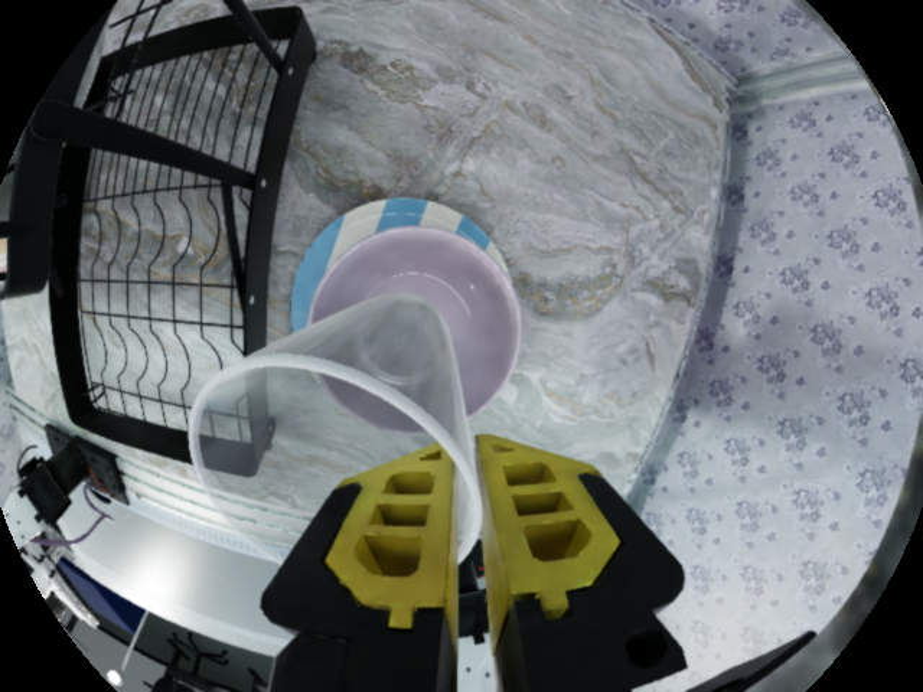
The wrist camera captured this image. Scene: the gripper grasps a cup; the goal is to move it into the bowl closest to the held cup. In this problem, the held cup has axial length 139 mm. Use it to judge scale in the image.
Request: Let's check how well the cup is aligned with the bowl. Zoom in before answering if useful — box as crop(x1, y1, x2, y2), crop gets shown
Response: crop(230, 90, 710, 570)
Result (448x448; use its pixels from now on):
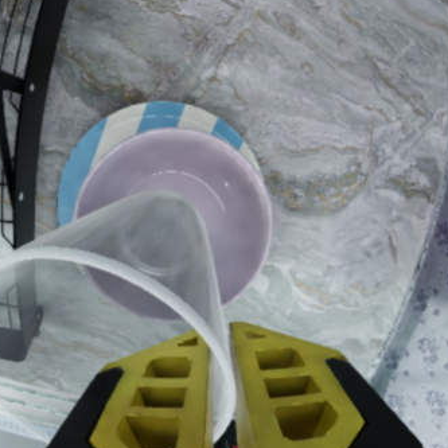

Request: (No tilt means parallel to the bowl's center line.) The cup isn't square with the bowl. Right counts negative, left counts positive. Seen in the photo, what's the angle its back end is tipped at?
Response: 9°

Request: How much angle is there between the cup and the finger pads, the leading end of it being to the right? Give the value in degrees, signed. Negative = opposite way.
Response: 1

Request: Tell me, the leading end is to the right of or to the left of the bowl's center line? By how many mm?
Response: left, 9.2 mm

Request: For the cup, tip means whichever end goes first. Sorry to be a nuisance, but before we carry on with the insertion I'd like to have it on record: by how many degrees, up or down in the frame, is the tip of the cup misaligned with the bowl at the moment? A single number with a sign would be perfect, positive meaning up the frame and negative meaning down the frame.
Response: +3°

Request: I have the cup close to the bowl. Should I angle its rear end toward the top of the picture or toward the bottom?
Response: Top

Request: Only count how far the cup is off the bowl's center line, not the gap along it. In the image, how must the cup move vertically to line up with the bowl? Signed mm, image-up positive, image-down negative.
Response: -6.0 mm

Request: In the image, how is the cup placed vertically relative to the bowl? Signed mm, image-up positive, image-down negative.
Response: +6.0 mm

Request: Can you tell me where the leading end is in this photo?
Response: (160, 233)

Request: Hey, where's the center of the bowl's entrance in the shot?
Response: (173, 233)

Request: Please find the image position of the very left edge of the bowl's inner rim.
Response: (77, 237)

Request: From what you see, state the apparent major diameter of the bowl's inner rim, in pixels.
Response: 193 px

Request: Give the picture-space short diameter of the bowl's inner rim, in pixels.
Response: 186 px

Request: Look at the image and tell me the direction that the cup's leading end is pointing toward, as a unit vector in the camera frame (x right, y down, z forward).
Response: [0.00, -0.33, 0.94]

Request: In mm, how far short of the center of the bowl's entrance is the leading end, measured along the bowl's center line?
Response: Unclear at this size: about 12 to 37 mm. A closer look would help.

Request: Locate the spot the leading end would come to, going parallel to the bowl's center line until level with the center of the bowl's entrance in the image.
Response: (161, 225)
